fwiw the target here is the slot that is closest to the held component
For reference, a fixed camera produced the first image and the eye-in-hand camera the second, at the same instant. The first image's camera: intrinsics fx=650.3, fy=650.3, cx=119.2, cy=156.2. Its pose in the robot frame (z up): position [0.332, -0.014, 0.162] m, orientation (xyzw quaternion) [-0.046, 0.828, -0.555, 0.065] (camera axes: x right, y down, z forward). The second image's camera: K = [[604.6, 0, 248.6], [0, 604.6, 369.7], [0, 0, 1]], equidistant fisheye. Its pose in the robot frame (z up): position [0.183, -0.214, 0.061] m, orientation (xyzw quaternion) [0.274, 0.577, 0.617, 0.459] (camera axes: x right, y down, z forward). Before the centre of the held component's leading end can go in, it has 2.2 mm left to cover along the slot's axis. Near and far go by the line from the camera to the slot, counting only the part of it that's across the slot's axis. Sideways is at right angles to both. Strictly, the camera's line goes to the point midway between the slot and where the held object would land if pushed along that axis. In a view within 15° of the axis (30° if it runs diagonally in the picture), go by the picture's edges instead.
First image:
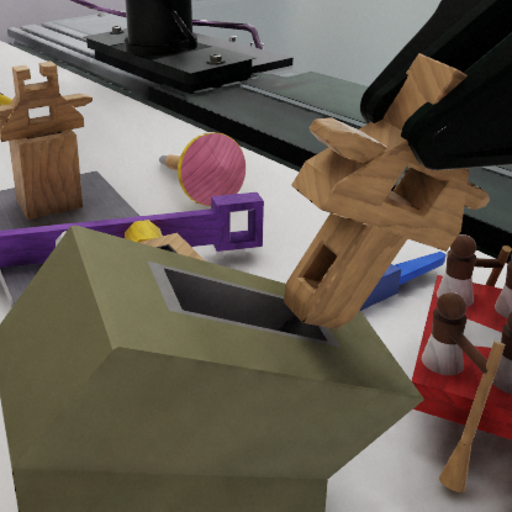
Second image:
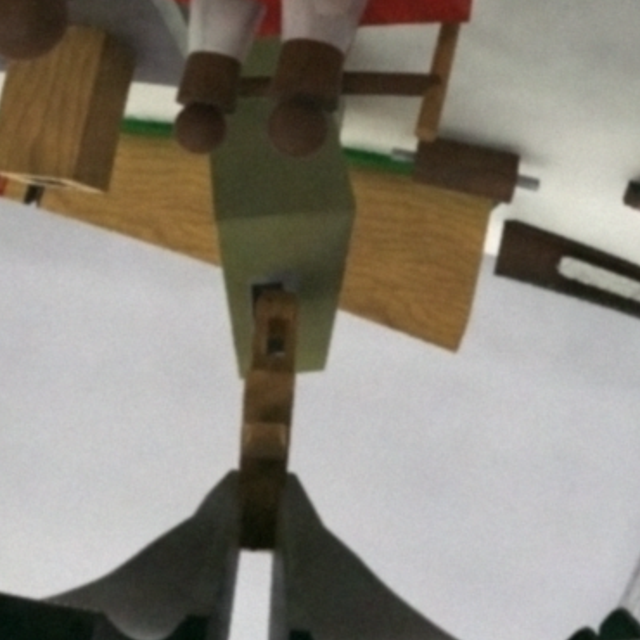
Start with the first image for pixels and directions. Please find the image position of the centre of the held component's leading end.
(309, 315)
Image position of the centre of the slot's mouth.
(250, 306)
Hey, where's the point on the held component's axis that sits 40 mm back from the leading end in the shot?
(408, 165)
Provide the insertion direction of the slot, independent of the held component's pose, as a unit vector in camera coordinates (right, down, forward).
[-0.54, 0.75, 0.40]
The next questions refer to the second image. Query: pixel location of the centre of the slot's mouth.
(274, 322)
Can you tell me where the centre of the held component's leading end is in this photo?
(278, 300)
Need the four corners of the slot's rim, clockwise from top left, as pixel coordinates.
(250, 284), (296, 280), (291, 351), (256, 355)
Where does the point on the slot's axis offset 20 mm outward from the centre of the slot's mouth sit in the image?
(282, 390)
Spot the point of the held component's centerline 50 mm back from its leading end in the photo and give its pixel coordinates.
(261, 504)
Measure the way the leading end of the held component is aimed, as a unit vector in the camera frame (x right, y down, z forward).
[0.09, -0.94, 0.32]
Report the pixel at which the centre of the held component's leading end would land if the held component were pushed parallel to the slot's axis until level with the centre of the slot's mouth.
(277, 292)
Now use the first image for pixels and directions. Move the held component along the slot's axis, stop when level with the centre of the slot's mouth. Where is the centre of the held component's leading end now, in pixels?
(303, 322)
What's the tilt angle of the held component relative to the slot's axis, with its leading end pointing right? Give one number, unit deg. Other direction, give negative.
10.3
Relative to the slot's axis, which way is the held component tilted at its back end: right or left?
Left
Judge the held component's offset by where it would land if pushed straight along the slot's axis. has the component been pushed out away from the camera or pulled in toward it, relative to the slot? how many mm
pushed out away from the camera, 13.5 mm
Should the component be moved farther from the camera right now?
No
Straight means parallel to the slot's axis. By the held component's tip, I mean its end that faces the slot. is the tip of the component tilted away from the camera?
no
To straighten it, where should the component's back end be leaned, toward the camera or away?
It should be leaned toward the camera.
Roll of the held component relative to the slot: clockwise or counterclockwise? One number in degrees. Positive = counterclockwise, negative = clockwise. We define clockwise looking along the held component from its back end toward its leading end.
-0.7
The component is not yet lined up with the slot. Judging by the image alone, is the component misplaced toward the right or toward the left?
Toward the right
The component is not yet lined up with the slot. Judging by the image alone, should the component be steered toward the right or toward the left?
Toward the left
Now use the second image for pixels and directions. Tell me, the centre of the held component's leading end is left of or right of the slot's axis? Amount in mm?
Right, 2.0 mm
